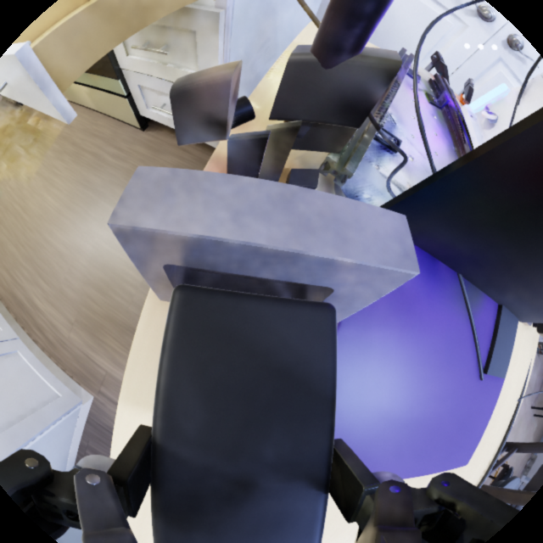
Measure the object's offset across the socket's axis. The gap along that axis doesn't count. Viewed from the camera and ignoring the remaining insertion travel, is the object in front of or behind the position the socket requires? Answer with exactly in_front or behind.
behind
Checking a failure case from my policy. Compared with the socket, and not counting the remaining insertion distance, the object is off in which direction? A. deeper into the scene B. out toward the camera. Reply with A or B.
A
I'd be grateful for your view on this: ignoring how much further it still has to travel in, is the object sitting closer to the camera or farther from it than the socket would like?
farther
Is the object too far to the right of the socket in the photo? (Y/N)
Y
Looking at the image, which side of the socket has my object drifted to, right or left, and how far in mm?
Right, 4.1 mm
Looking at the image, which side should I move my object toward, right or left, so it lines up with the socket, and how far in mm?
Left, 4.1 mm
